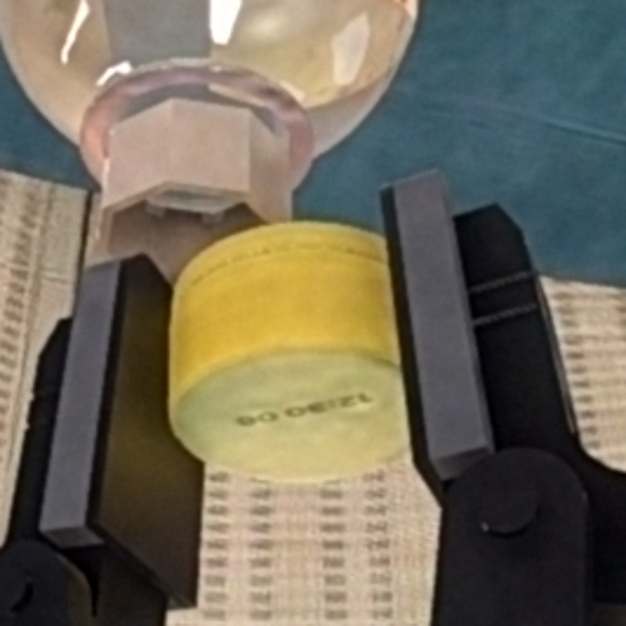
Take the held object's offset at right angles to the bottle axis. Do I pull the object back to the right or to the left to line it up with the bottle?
left

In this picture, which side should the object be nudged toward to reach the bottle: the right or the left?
It should be nudged toward the left.

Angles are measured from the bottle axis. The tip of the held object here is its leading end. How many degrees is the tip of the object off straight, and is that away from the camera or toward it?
3°, away from the camera

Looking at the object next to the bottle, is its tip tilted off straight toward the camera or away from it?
Its tip is tilted off away from the camera.

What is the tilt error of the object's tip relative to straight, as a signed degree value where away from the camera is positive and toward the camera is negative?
+3°
